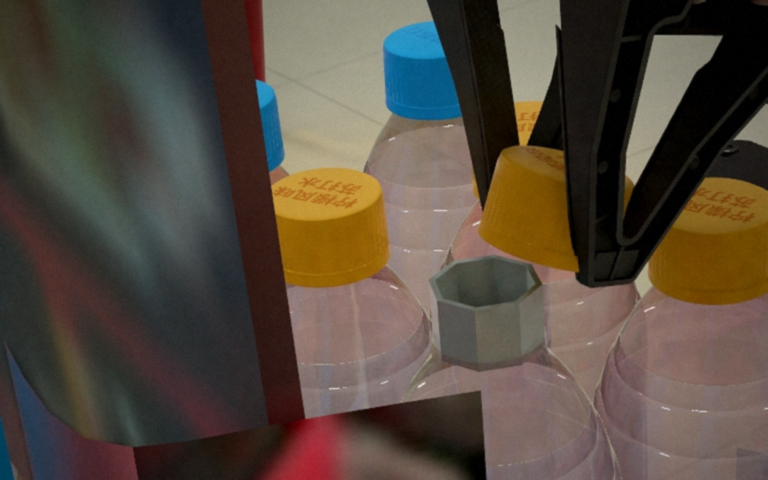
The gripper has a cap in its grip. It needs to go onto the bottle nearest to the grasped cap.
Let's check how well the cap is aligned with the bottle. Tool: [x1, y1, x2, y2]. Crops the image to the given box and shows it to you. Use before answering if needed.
[240, 10, 700, 470]
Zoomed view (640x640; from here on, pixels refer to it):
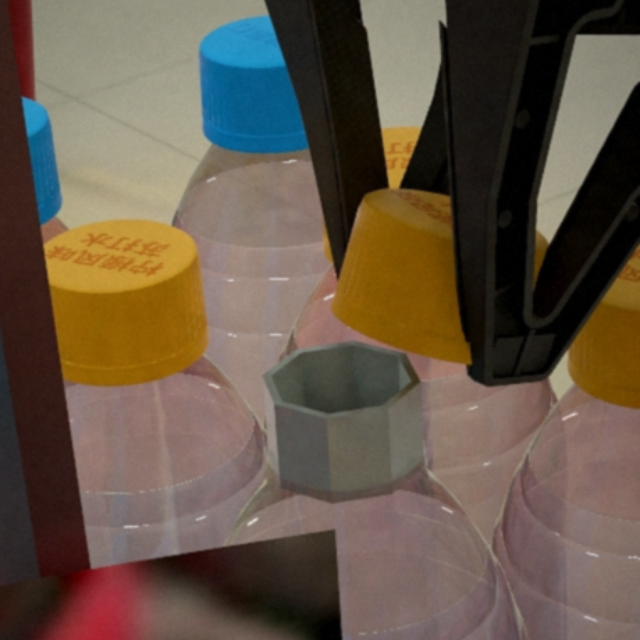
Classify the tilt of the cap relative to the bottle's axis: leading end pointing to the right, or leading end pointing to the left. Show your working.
Leading end at [426, 330]
10 mm back along its center line: [442, 270]
If it were straight, that would be at [424, 273]
The difference has a component of 19.0 px to the right
At about 6.44 px/mm, that's 19.0 / 6.44 = 3.0 mm
Its top leans asin(3.0 / 10) = 17° that way, so its leading end points to the left
So: left
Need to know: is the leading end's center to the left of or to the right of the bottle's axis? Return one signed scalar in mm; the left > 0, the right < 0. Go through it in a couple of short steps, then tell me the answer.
Leading end at [426, 330], bottle at [340, 378]
Gap along the axis ≈ 10.6 mm
Pushed straight on, it lands at [429, 388]
Its miss has a component of 87.7 px to the right
Scale that way ≈ 6.25 px/mm
Offset = 87.7 / 6.25 = 14.0 mm
So: -14.0
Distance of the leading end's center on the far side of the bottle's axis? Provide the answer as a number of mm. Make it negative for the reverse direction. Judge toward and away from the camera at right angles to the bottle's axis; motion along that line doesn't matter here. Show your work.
Leading end at [426, 330], bottle at [340, 378]
Gap along the axis ≈ 10.6 mm
Pushed straight on, it lands at [429, 388]
Its miss has a component of 15.0 px nearer to the camera
Scale that way ≈ 3.03 px/mm
Offset = 15.0 / 3.03 = 5.0 mm
So: -5.0
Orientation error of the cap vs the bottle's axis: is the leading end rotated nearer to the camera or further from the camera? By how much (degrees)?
nearer, 12°
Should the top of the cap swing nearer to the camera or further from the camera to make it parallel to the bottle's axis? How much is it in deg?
nearer, 12°
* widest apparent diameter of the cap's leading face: 200 px
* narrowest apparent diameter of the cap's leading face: 49 px
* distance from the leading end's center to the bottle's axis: 14.9 mm
